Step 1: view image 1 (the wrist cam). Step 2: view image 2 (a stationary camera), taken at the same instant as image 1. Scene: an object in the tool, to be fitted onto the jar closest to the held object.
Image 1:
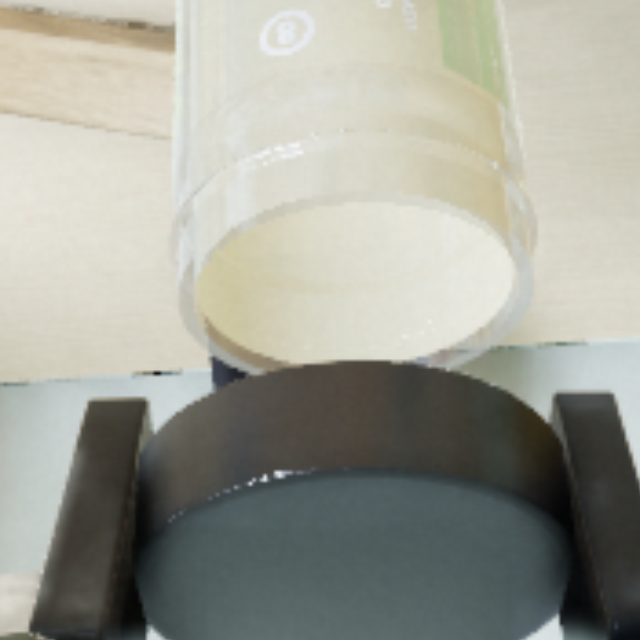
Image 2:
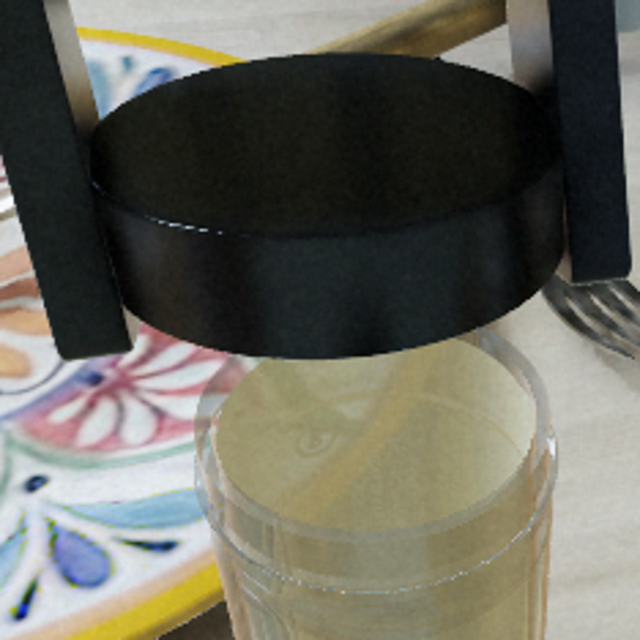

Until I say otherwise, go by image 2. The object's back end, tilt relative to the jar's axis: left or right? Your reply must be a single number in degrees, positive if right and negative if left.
-1

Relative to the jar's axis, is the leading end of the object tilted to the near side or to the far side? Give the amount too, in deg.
near side, 8°

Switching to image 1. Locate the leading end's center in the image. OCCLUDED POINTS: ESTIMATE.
(350, 491)

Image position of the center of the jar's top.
(356, 302)

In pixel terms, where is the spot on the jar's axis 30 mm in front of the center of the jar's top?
(369, 521)

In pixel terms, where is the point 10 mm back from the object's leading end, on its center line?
(354, 568)

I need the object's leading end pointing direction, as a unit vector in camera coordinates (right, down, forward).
[-0.03, -0.79, 0.61]

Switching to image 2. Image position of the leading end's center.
(342, 241)

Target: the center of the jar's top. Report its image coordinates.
(376, 412)

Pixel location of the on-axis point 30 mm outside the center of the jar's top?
(358, 214)

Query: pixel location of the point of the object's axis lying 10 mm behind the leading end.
(331, 157)

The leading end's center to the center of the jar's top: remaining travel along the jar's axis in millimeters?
26.4 mm

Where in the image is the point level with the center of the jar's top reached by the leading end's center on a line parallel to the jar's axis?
(359, 411)

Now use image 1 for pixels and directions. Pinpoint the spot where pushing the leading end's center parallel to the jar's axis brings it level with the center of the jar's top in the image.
(340, 300)
